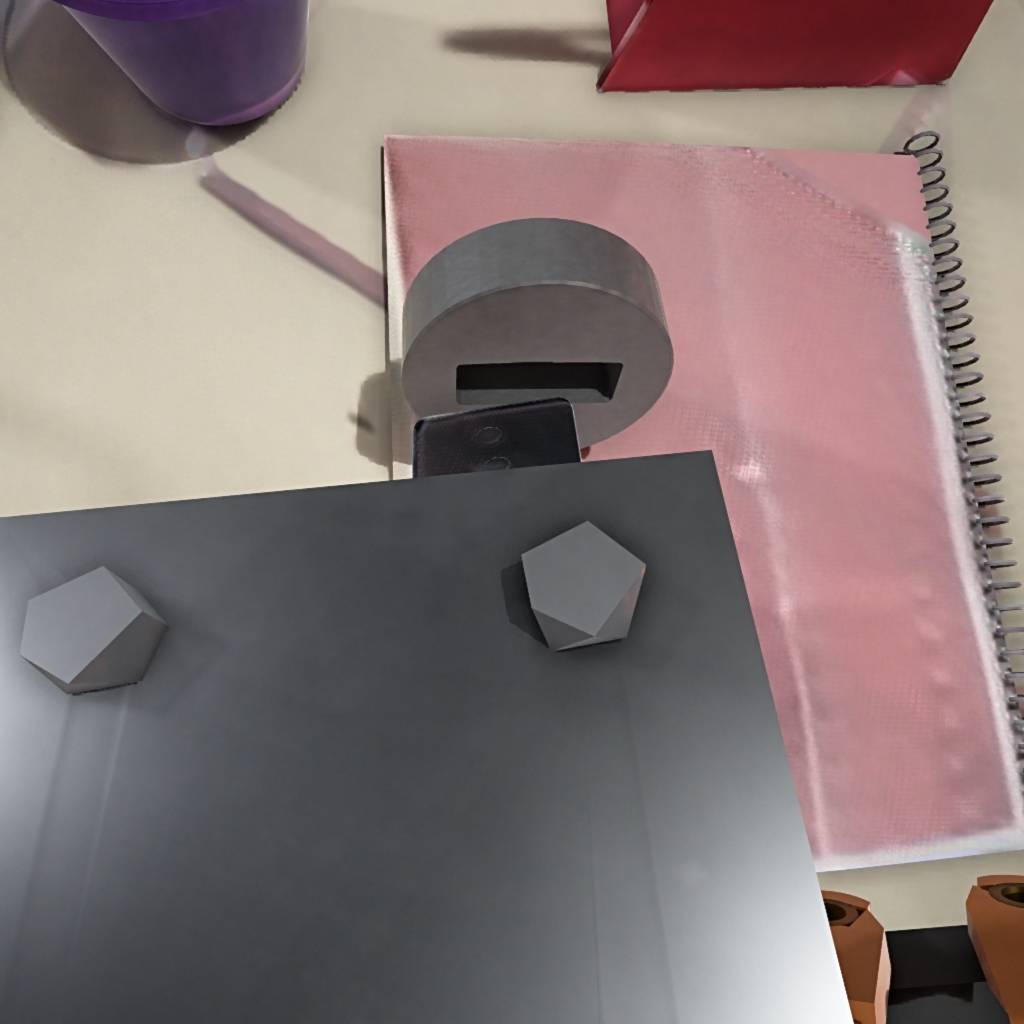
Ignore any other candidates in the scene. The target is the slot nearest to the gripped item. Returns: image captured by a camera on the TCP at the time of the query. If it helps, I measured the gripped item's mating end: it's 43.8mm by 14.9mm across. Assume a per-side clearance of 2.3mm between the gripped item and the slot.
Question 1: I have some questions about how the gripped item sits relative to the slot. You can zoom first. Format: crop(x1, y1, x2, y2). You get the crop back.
crop(310, 170, 720, 580)
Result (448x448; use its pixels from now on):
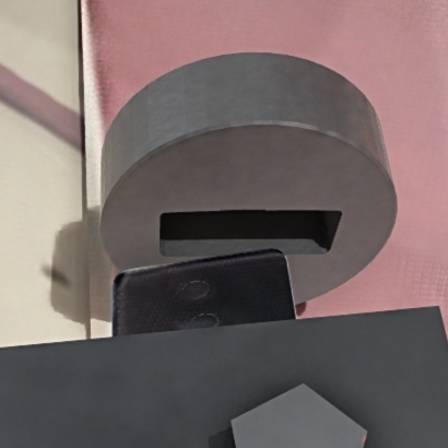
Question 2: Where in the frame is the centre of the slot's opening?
(249, 233)
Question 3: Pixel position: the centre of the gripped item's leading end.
(201, 275)
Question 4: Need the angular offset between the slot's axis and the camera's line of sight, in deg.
51°
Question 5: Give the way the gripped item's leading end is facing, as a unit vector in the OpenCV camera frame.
[-0.07, -0.81, 0.58]
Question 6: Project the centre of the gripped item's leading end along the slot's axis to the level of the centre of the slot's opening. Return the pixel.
(198, 223)
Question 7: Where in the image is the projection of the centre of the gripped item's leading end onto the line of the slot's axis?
(254, 284)
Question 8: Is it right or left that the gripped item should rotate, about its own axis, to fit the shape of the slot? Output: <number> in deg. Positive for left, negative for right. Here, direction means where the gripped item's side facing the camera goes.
-11
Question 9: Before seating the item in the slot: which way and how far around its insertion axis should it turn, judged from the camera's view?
clockwise 11°
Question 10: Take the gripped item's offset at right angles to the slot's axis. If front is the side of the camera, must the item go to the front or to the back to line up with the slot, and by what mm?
To the back, 5.8 mm.
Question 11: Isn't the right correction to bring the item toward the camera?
No
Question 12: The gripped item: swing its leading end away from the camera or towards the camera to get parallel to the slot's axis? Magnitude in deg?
towards, 6°
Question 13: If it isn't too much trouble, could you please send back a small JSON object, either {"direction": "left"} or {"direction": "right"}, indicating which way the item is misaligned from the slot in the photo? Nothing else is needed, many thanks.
{"direction": "left"}
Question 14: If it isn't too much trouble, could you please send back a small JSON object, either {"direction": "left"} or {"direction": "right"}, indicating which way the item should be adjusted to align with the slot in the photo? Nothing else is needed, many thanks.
{"direction": "right"}
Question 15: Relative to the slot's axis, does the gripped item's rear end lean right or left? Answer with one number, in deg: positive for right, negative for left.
1
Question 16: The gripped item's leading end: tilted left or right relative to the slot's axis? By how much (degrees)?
left, 1°
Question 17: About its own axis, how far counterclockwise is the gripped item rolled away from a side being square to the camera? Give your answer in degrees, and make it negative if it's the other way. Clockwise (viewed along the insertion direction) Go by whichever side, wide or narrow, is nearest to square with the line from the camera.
6
